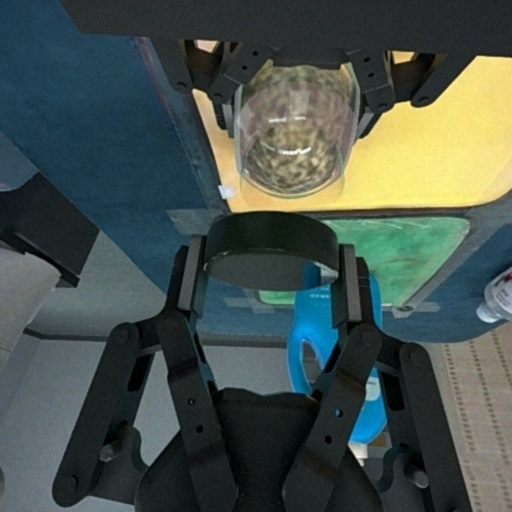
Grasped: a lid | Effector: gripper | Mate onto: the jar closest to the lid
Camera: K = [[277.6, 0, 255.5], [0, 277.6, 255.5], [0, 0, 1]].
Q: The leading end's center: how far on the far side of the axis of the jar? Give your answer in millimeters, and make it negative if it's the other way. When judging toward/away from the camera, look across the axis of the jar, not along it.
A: -1
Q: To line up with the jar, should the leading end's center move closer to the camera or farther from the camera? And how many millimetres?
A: 1 mm farther
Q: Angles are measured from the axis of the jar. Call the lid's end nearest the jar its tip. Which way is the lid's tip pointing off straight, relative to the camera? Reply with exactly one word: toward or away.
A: toward
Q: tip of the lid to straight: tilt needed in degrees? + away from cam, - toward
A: +11°
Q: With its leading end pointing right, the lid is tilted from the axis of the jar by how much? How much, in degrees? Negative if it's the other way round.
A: 1
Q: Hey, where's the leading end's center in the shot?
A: (271, 242)
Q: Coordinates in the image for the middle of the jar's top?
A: (291, 175)
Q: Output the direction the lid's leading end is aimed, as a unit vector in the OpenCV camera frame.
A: [0.07, -0.93, 0.35]
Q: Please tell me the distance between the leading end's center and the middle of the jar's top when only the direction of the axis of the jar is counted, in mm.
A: 49
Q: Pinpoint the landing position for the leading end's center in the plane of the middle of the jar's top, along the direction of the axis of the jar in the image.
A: (275, 174)
